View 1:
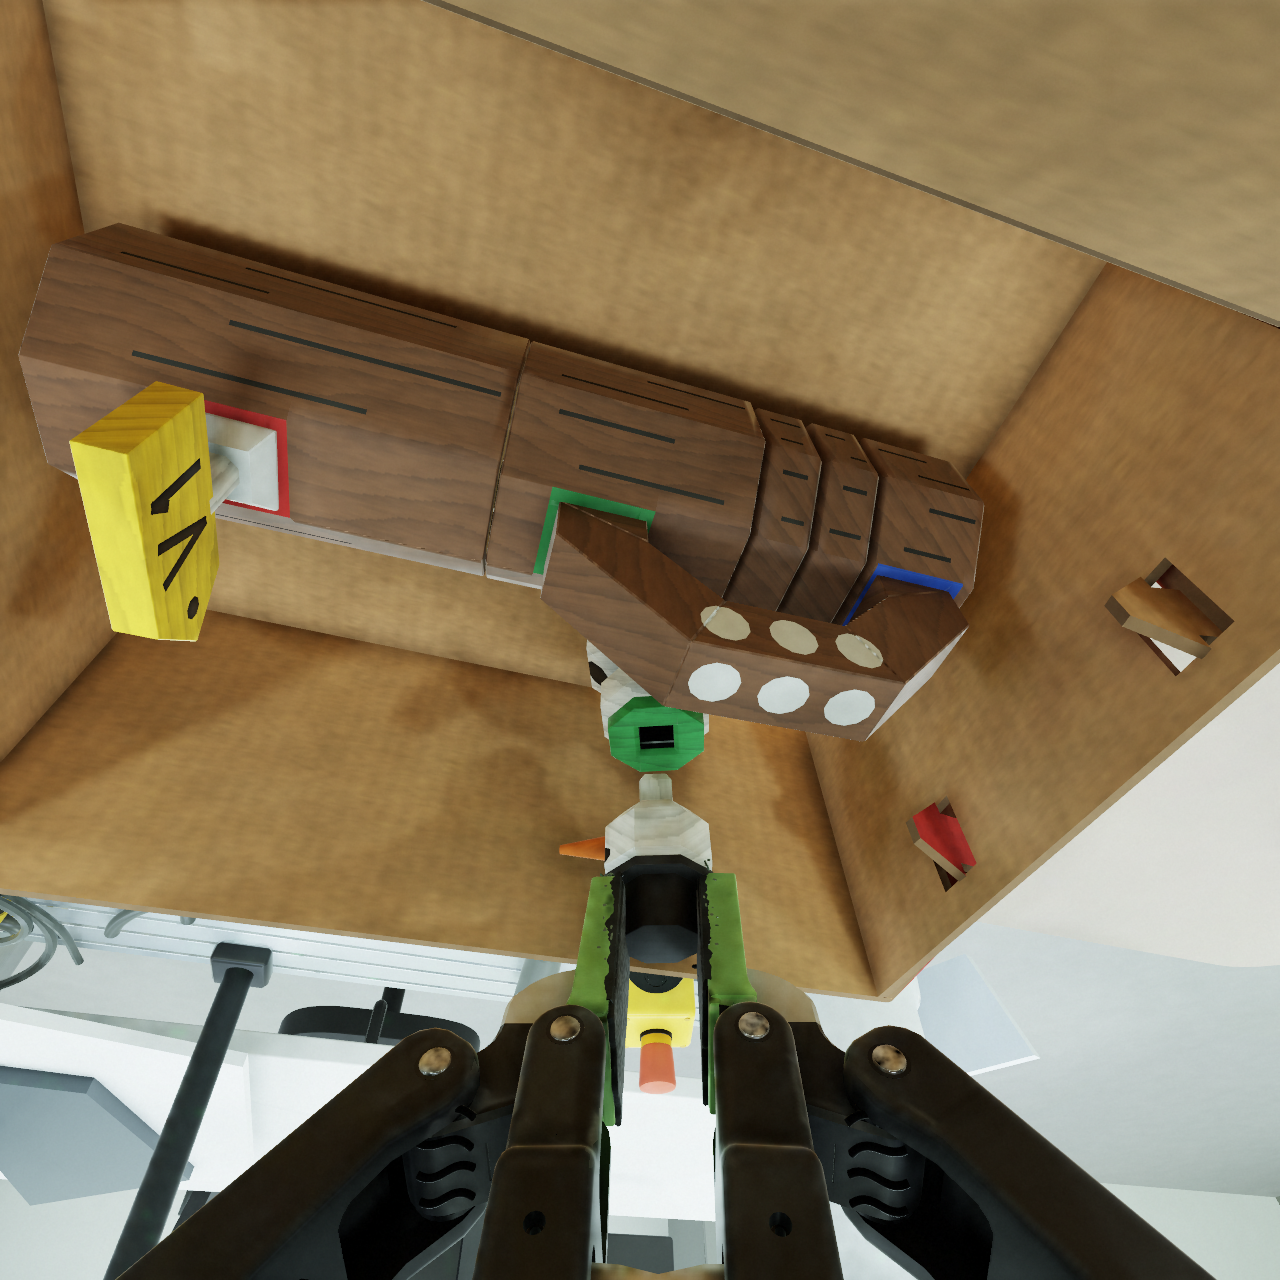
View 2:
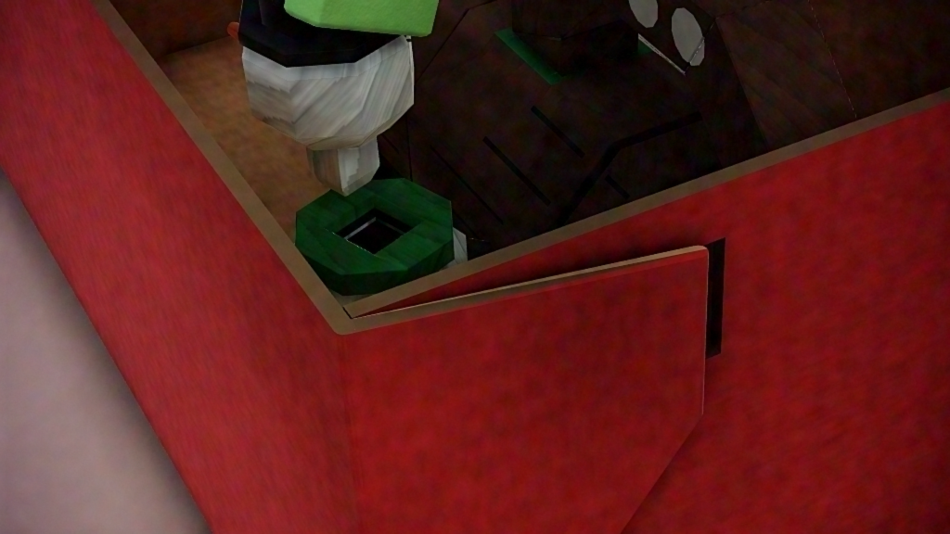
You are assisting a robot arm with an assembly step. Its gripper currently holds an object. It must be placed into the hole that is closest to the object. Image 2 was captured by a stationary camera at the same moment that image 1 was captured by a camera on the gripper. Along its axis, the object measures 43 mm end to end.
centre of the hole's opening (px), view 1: (656, 740)
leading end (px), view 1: (655, 779)
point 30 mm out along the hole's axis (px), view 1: (661, 838)
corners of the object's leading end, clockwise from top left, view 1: (641, 772), (668, 771), (668, 787), (642, 788)
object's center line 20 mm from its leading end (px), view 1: (657, 848)
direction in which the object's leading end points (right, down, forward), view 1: [-0.01, -0.65, 0.76]
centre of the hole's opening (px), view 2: (373, 224)
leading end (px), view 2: (346, 183)
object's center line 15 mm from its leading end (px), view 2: (335, 102)
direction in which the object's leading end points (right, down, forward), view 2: [0.07, 0.78, 0.62]
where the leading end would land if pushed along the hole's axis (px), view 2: (352, 233)
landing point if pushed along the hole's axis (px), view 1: (654, 750)

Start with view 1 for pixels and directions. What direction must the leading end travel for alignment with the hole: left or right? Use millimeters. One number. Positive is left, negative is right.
-0.8

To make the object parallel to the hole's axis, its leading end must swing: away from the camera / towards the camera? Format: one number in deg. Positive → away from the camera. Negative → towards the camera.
1

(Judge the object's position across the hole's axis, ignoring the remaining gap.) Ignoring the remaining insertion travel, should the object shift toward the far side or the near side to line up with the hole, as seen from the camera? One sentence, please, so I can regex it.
It should shift toward the near side.

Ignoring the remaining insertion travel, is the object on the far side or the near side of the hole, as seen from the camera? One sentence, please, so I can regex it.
It is on the far side.

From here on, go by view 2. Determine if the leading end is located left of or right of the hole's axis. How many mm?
3.4 mm left

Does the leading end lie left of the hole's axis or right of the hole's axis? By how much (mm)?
3.4 mm left
